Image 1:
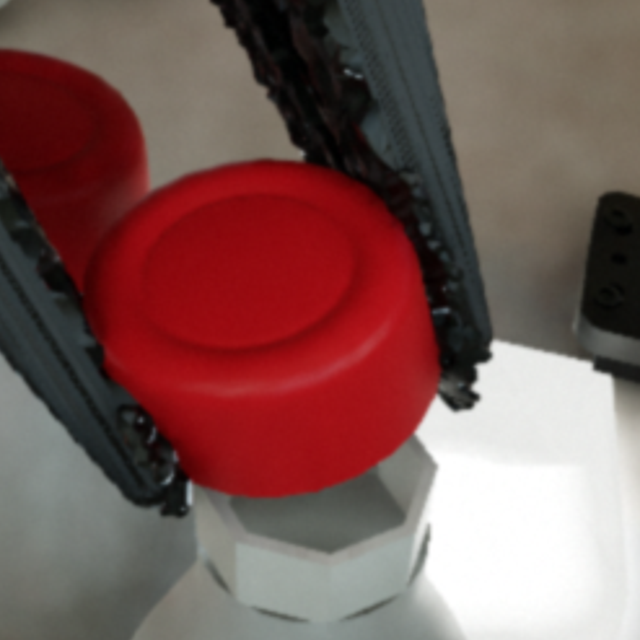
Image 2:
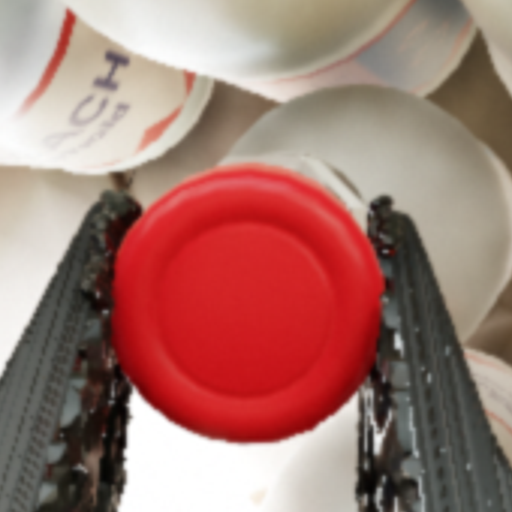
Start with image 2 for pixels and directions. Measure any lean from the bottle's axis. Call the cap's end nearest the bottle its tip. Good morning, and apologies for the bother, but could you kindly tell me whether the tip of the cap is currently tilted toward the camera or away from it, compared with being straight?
Away

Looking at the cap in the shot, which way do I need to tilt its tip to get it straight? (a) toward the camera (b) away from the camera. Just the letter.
a

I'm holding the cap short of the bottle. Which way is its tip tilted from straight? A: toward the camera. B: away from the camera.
B

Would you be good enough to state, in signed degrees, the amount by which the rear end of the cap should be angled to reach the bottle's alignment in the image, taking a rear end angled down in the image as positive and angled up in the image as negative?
-6°

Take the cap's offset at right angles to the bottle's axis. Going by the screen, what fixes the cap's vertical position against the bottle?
Bring it higher

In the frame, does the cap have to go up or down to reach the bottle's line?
It has to go up in the frame.

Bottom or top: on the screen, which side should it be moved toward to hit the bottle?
top
